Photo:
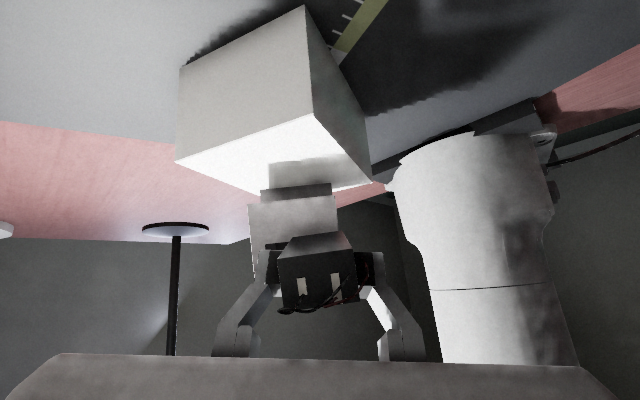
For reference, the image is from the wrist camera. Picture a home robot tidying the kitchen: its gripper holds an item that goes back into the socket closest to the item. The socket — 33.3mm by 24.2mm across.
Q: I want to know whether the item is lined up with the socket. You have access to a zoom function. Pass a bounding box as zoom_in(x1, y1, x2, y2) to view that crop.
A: zoom_in(250, 150, 430, 330)
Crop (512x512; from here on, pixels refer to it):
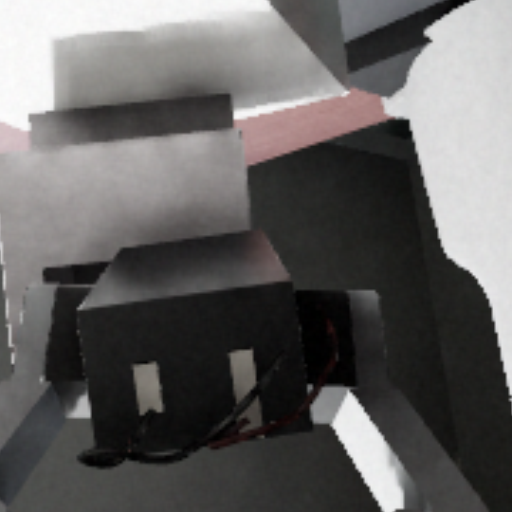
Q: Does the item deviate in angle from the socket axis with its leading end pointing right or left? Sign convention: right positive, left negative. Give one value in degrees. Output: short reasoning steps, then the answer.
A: Leading end at [197, 285]
50 mm back along its center line: [194, 356]
If it were straight, that would be at [193, 349]
The difference has a component of 0.7 px right
At about 7.28 px/mm, that's 0.7 / 7.28 = 0.1 mm
Its rear end leans asin(0.1 / 50) = 0° that way
=> 0
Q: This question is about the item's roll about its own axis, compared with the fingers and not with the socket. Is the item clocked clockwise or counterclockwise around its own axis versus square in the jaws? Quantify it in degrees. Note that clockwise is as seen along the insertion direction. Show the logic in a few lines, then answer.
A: Across its leading end, its midline runs from [126, 295] to [268, 275]
Square in the fingers, that would run from [125, 283] to [269, 286]
So it's rolled about 9° counterclockwise
=> Counterclockwise, 9°
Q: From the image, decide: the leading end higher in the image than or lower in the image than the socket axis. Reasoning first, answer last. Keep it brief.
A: Leading end at [197, 285], socket at [128, 318]
Gap along the axis ≈ 5.1 mm
Pushed straight in, it lands at [197, 280]
Its miss has a component of 37.4 px up in the image
Scale that way ≈ 4.85 px/mm
Offset = 37.4 / 4.85 = 7.7 mm
=> Higher
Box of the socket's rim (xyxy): [42, 251, 214, 384]
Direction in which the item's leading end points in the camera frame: [0.01, -0.02, 1.00]
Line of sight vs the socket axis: 13°
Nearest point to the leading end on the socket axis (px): [125, 323]
